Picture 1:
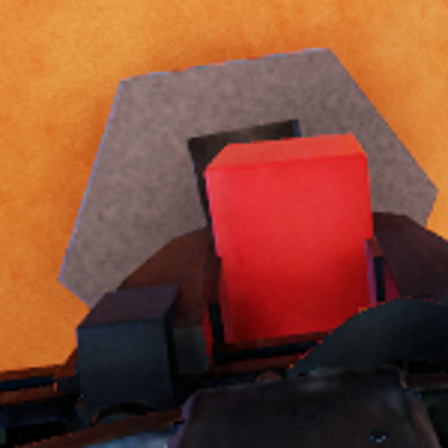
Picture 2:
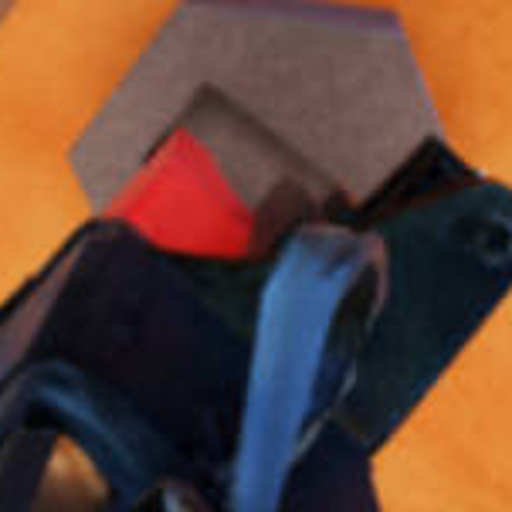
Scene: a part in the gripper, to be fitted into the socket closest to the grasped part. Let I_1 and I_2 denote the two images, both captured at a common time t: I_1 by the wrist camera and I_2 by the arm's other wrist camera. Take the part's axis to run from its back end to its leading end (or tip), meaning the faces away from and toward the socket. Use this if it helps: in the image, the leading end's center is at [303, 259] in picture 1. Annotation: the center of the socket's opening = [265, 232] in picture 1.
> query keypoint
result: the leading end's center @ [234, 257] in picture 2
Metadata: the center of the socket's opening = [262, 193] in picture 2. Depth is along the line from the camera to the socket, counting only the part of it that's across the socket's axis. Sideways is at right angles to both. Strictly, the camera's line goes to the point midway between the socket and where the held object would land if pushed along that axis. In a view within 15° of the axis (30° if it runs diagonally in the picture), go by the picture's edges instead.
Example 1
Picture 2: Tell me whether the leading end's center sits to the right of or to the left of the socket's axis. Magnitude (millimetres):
Left, 2.8 mm
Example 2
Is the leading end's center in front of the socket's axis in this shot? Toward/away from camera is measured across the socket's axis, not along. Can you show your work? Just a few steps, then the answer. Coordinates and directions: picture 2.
Picture 2: leading end at [234, 257], socket at [262, 193]
Picture 1: leading end at [303, 259], socket at [265, 232]
Let g be the gap along the axis, d the offset away from picture 2's camera, and s the offset to the right in picture 2
s ≈ -2.8 mm
In picture 2 it looks 15.4 mm out along the axis: 0.42 g + 0.91 d + 0.02 s = 15.4
In picture 1 it looks 5.6 mm across the axis (right is positive): 0.97 d - 0.23 s = 5.6
Solving: g = 25.7 mm, d = 5.1 mm
So: No
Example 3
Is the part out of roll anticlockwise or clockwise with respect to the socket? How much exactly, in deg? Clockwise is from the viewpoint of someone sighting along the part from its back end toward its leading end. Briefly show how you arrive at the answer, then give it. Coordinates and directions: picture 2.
Across its leading end, its midline runs from [138, 172] to [331, 342]
Matched to the socket, that would run from [132, 179] to [337, 336]
So it's rolled about 4° clockwise
So: Clockwise, 4°
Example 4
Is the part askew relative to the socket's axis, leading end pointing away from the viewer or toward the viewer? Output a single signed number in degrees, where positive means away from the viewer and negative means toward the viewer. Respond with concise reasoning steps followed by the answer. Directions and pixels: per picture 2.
Leading end at [234, 257]
10 mm back along its center line: [235, 275]
If it were straight, that would be at [228, 280]
The difference has a component of 6.5 px toward the viewer
At about 4.14 px/mm, that's 6.5 / 4.14 = 1.6 mm
Its back end leans asin(1.6 / 10) = 9° that way, so its leading end points away from the viewer
So: 9
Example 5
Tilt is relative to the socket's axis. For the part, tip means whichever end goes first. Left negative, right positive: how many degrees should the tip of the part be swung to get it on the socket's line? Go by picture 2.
6°
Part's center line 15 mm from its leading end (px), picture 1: [303, 282]
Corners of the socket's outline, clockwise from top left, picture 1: [185, 139], [298, 118], [333, 312], [233, 340]
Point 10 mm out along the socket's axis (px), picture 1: [270, 243]
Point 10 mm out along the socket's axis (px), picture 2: [258, 210]
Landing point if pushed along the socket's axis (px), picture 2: [247, 207]
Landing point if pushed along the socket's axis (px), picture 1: [285, 228]
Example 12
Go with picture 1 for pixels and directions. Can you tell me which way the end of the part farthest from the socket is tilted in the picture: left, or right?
Left
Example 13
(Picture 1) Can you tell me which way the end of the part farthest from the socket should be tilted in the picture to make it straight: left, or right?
Right
